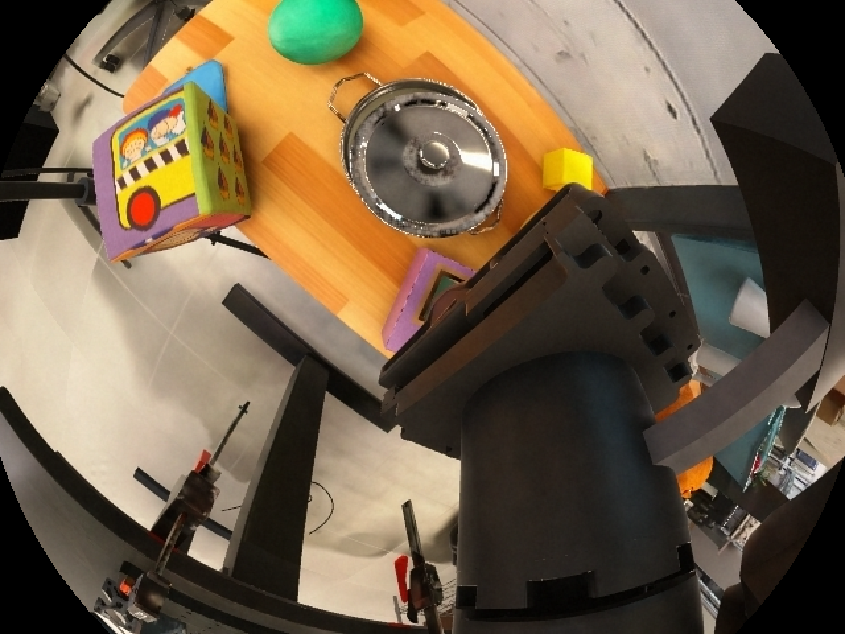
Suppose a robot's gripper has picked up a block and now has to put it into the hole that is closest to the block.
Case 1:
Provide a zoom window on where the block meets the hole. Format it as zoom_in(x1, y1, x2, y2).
zoom_in(390, 250, 530, 390)
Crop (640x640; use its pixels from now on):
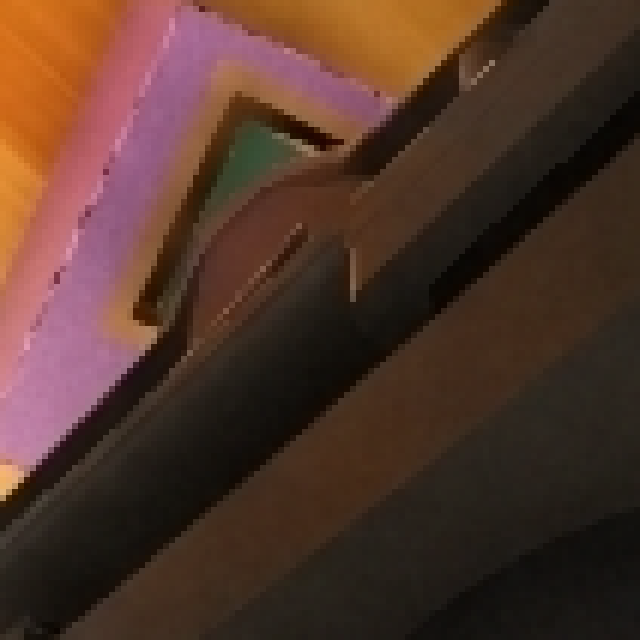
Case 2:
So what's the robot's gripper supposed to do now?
It's lined up and straight, so slide it straight in.
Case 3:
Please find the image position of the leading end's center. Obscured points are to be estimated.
(291, 251)
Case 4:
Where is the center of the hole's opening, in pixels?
(290, 251)
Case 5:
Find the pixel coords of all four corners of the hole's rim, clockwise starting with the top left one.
(234, 89), (443, 188), (339, 402), (128, 317)
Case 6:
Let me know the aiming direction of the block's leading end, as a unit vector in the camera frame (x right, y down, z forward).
[-0.19, -0.28, 0.94]
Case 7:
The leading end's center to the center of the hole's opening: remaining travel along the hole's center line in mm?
1.2 mm
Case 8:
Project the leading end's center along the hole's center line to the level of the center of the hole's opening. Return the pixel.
(289, 249)
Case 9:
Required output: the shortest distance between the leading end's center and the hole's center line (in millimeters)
0.3 mm
